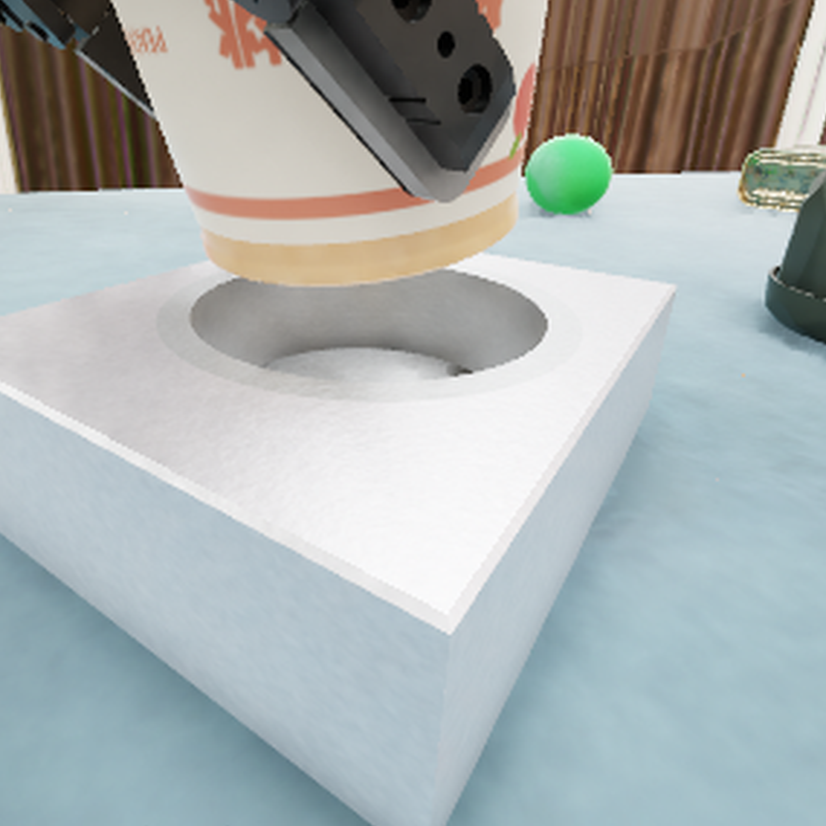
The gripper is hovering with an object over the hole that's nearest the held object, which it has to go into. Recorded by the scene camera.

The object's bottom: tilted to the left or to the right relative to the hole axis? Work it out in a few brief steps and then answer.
Bottom at (358, 223)
20 mm back along its center line: (349, 137)
If it were straight, that would be at (360, 136)
The difference has a component of 10.9 px to the left
At about 4.42 px/mm, that's 10.9 / 4.42 = 2.5 mm
Its rear end leans asin(2.5 / 20) = 7° that way, so its bottom points to the right
Final answer: right
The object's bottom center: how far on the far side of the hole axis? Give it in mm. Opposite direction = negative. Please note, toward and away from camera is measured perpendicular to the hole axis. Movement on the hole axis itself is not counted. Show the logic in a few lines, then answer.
Bottom at (358, 223), hole at (367, 305)
Gap along the axis ≈ 18.9 mm
Pushed straight in, it lands at (357, 298)
Its miss has a component of 6.5 px further from the camera
Scale that way ≈ 1.29 px/mm
Offset = 6.5 / 1.29 = 5.0 mm
Final answer: 5.0
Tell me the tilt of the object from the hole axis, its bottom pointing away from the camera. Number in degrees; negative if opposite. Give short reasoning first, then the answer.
If it were straight, the object would be seen about 79° from end-on
It's seen about 72° from end-on
Its rear end leans 79 - 72 = 7° nearer to the camera, so its bottom points further from the camera
Final answer: 7
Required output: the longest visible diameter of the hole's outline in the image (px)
358 px
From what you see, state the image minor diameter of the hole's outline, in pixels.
121 px
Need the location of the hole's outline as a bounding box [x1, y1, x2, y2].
[190, 260, 547, 381]
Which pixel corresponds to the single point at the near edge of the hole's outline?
(367, 382)
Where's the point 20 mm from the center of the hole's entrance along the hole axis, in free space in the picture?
(370, 223)
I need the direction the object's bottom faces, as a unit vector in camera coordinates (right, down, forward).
[0.11, 0.87, 0.48]
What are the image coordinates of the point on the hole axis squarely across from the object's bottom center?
(369, 228)
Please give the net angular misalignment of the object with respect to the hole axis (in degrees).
10°
